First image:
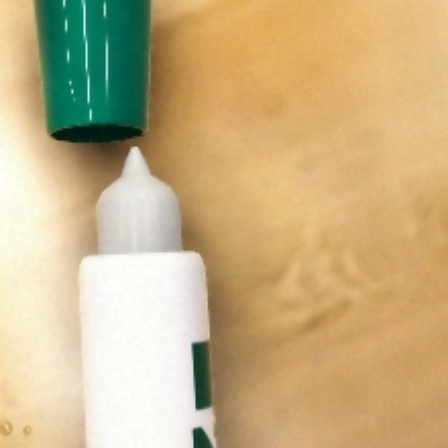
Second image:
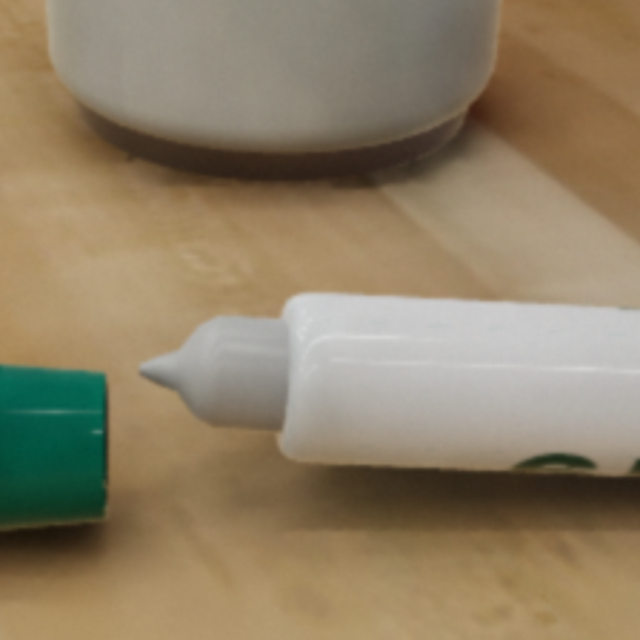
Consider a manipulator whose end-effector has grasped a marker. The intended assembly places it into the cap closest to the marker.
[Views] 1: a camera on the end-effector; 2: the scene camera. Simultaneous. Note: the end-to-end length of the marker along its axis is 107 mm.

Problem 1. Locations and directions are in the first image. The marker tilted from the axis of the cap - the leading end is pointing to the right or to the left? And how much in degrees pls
Left, 1°
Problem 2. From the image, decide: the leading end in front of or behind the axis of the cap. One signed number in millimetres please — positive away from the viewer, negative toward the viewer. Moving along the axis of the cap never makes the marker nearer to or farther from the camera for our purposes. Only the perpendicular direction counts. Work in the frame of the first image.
-5.9
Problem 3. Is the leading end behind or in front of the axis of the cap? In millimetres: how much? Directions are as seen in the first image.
In front, 5.9 mm
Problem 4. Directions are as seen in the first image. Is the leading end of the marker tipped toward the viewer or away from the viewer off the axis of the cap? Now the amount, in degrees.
Toward, 4°
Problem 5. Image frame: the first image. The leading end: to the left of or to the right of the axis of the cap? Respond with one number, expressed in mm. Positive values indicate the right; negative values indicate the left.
5.4
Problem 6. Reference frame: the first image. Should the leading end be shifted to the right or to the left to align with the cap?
Left
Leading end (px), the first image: [134, 147]
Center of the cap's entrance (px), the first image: [97, 133]
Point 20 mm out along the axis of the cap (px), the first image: [101, 269]
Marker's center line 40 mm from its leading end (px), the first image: [151, 437]
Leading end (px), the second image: [139, 369]
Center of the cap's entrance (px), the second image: [106, 445]
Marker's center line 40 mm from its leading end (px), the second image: [517, 386]
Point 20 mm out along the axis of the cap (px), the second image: [301, 444]
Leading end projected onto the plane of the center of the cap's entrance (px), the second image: [106, 369]
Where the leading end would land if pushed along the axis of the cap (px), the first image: [133, 124]
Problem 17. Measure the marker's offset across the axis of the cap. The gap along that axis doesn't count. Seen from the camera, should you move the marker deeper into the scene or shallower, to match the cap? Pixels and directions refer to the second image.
Shallower
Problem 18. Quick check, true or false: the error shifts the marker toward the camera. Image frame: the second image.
False
